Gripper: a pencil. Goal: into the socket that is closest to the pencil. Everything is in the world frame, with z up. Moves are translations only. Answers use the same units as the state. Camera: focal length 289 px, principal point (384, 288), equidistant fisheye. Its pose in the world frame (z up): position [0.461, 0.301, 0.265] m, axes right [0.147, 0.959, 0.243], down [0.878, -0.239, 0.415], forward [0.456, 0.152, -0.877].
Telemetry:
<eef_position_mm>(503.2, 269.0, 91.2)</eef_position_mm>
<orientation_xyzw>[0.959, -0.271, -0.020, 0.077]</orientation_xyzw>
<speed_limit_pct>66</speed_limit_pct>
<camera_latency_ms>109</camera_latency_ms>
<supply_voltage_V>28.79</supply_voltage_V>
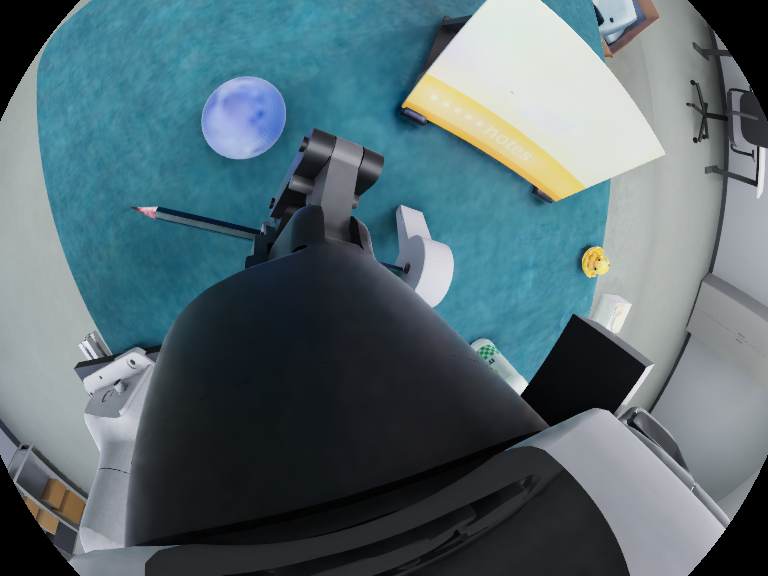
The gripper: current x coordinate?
503.2 mm

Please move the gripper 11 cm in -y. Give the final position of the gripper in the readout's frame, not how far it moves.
(503.2, 159.0, 91.2)
